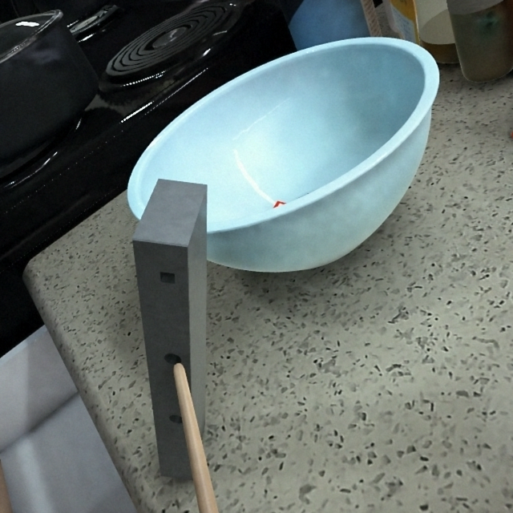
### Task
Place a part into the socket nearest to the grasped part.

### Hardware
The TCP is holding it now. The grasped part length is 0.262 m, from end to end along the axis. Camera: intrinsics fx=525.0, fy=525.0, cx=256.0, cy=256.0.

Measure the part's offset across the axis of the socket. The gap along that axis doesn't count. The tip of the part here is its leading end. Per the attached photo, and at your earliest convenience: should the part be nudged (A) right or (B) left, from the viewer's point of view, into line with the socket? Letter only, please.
B
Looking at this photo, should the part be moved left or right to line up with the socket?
It should be moved left.
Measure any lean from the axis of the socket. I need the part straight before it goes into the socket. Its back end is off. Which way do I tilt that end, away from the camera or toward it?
Toward the camera.
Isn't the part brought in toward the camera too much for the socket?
Yes
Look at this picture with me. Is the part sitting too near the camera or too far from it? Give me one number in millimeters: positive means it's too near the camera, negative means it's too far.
+4.7 mm
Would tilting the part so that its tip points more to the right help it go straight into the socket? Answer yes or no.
yes
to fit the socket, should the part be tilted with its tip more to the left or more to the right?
right
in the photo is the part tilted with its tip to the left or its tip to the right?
left
